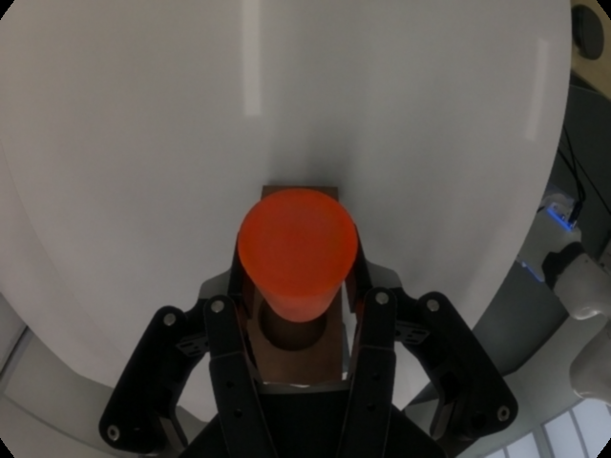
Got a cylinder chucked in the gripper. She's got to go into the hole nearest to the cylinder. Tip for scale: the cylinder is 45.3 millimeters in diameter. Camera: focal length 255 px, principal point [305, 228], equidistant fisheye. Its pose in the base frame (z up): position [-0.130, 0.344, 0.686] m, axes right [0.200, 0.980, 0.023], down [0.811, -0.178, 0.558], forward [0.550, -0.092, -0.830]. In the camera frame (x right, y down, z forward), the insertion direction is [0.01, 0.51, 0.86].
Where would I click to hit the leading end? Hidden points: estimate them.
[299, 288]

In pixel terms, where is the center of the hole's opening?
[292, 316]

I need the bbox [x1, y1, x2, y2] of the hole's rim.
[258, 284, 327, 351]

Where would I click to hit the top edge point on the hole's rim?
[293, 284]

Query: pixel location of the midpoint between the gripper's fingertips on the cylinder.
[297, 237]

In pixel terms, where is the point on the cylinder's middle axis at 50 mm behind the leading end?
[298, 264]

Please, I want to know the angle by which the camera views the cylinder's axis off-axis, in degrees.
14°

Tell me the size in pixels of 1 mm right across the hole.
1.5

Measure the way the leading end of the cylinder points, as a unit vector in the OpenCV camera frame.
[-0.01, 0.45, 0.89]

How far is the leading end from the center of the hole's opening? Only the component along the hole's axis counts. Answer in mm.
Can't tell exactly when looking along the axis: about 0 to 14 mm. A side view would help.

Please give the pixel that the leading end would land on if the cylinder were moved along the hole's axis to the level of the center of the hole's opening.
[299, 292]

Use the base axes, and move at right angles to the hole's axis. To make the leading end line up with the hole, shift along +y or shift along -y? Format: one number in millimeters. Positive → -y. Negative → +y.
6.7

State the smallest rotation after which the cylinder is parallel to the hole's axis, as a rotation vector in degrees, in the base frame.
[0, -4, 1]

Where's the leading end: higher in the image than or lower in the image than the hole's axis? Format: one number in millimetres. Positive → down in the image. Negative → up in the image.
-17.7

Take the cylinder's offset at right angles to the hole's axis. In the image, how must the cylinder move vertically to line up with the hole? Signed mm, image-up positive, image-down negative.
-17.7 mm

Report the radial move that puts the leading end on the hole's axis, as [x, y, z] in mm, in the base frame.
[6.4, -6.7, 15.9]

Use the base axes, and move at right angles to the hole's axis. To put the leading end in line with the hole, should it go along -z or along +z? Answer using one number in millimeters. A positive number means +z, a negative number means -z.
15.9

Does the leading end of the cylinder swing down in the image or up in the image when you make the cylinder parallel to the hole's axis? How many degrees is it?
down, 4°

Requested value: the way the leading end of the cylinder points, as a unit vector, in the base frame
[0.86, -0.17, -0.49]
